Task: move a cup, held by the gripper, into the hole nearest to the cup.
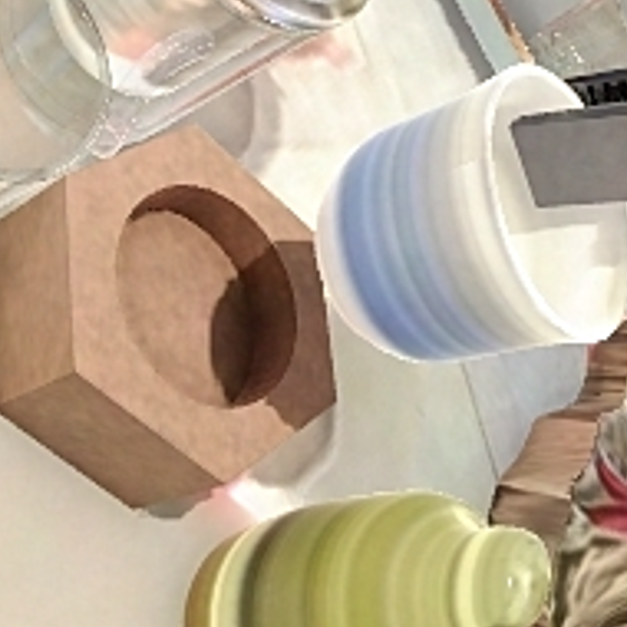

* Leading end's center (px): (367,261)
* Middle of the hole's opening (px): (211,294)
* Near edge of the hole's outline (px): (128,330)
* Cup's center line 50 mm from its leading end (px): (538,208)
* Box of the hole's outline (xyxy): [114, 184, 296, 407]
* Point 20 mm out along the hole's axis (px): (260,271)
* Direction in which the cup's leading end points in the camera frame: [-0.67, 0.23, 0.70]
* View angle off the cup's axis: 53°
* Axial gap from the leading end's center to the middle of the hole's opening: 44.9 mm
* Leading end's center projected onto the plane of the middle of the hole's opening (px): (248,313)
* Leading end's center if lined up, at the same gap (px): (329,239)
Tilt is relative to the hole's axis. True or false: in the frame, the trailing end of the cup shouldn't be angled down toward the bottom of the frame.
True
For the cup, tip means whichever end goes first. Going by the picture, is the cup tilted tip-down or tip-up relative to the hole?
tip-up
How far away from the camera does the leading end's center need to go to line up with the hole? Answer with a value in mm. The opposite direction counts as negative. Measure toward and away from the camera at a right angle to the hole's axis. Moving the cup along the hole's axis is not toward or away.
-9.9
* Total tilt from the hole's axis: 6°
